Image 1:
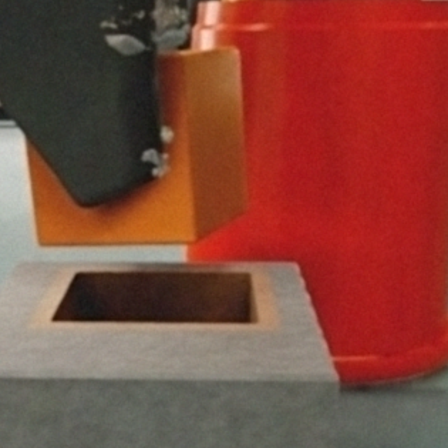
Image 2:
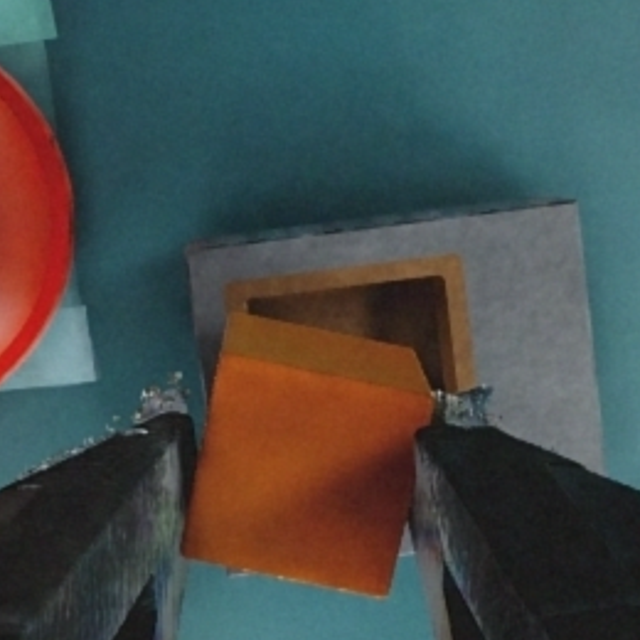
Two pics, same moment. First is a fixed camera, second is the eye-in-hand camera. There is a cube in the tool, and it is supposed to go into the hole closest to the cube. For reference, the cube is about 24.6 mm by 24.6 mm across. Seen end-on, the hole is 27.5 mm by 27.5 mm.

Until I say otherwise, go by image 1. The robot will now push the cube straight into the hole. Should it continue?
No. Tilt the cube's back end 5 deg right, pivoting on its leading end. Roll it 19 deg counterclockwise, as seen from its back end. Shift the cube 1.5 mm right and 8.0 mm to the near side. Then guide it straight in.
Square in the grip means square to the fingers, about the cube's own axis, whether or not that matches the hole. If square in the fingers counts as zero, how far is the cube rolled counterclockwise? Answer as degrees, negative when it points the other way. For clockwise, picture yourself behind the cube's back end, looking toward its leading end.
-15
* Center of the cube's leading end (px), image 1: (147, 229)
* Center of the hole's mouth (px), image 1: (158, 295)
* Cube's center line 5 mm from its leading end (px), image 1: (144, 196)
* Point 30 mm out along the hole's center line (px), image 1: (157, 78)
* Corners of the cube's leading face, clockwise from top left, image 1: (35, 248), (107, 216), (251, 212), (197, 245)
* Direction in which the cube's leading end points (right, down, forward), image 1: [0.10, 0.96, 0.27]
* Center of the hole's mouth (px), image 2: (356, 386)
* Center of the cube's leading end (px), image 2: (302, 418)
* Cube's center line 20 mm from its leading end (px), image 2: (305, 465)
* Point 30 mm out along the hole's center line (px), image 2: (374, 428)
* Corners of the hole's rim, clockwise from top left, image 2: (243, 299), (444, 274), (467, 472), (268, 497)
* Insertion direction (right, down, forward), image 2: [-0.01, -0.07, 1.00]
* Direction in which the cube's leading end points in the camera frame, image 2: [0.01, -0.16, 0.99]
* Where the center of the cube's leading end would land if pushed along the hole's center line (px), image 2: (300, 407)
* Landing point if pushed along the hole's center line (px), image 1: (148, 281)
